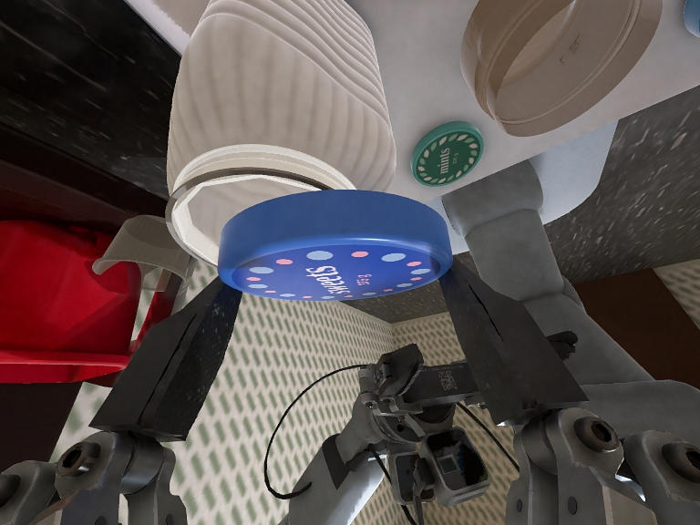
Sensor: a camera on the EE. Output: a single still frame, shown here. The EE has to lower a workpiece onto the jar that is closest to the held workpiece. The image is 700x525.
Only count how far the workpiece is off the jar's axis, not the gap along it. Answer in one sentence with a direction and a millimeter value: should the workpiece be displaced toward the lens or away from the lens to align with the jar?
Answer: It should be displaced 11.5 mm away from the lens.
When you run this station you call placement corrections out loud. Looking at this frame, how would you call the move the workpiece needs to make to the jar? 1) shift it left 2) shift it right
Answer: 1
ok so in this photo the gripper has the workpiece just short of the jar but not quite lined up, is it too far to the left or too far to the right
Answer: too far to the right
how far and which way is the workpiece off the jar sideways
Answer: 26.4 mm right
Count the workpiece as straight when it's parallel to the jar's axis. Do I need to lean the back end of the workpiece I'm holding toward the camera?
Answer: Yes.
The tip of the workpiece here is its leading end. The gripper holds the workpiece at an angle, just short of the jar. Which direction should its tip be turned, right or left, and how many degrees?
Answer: Right, 2 degrees
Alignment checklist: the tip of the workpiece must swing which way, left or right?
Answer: right
